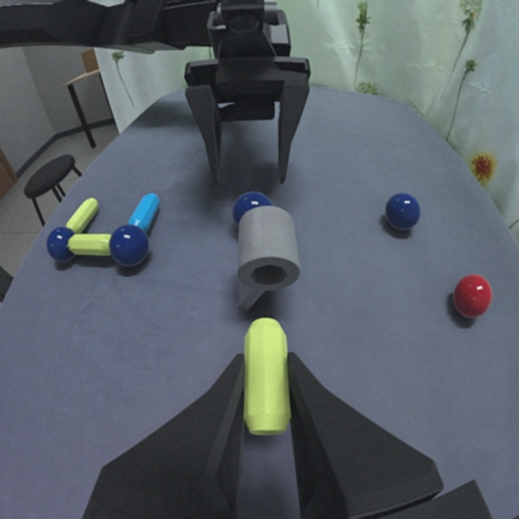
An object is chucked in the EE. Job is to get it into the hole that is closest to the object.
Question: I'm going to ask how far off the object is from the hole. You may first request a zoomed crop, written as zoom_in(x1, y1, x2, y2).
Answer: zoom_in(80, 200, 360, 480)
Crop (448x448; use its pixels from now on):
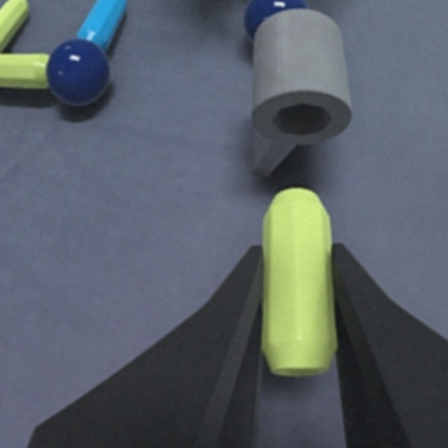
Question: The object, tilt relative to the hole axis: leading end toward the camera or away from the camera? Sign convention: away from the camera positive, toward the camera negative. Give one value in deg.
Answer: 12
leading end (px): (296, 200)
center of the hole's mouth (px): (302, 120)
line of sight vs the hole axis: 58°
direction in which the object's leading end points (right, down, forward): [-0.01, -0.67, 0.74]
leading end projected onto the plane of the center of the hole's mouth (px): (293, 120)
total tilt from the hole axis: 12°
